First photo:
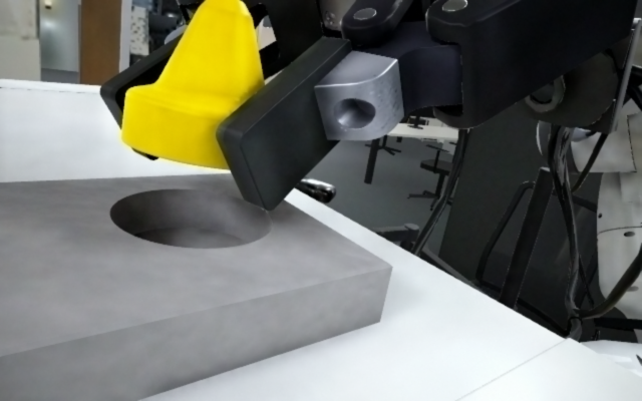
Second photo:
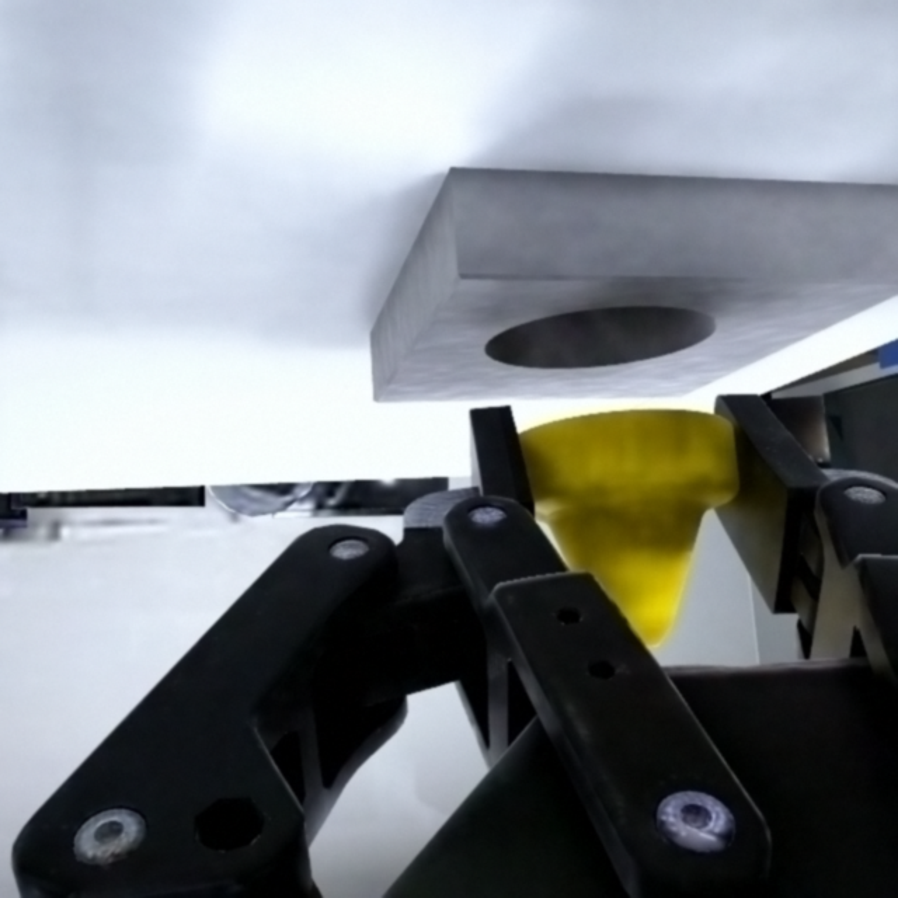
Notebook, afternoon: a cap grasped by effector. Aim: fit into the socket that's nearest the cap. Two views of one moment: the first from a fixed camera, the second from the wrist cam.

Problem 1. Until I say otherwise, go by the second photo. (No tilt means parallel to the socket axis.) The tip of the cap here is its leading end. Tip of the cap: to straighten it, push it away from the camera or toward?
Toward
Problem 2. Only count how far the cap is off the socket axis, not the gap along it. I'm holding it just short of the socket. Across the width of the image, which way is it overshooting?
To the right.
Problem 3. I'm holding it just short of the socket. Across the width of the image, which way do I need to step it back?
To the left.
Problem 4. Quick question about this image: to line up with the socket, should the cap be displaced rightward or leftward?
It should be displaced leftward.
